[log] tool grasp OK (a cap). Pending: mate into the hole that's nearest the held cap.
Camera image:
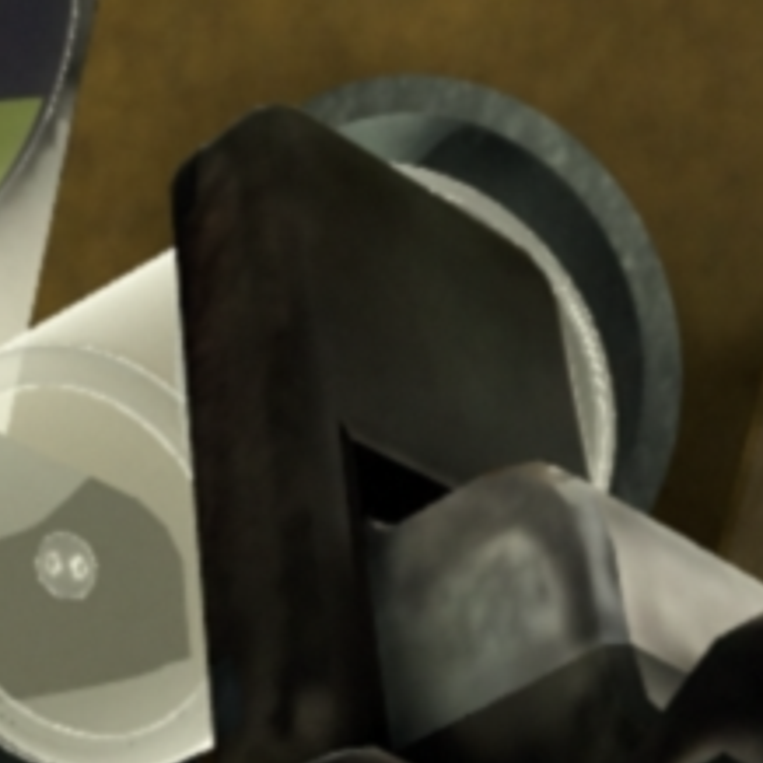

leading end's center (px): [391, 402]
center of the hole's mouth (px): [416, 360]
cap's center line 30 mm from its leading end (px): [98, 549]
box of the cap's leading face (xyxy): [182, 161, 617, 637]
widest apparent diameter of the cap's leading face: 490 px
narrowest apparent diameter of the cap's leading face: 418 px
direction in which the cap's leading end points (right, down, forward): [0.46, -0.16, 0.87]

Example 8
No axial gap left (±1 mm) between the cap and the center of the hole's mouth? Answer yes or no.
no
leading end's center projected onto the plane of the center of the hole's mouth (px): [430, 391]
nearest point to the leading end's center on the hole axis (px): [376, 370]

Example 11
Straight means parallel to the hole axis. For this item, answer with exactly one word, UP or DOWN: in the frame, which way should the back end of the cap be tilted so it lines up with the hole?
UP

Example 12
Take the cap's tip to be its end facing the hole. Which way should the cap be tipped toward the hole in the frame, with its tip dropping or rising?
dropping

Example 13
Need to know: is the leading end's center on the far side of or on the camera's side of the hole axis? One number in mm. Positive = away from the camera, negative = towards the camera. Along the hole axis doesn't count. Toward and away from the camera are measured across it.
0
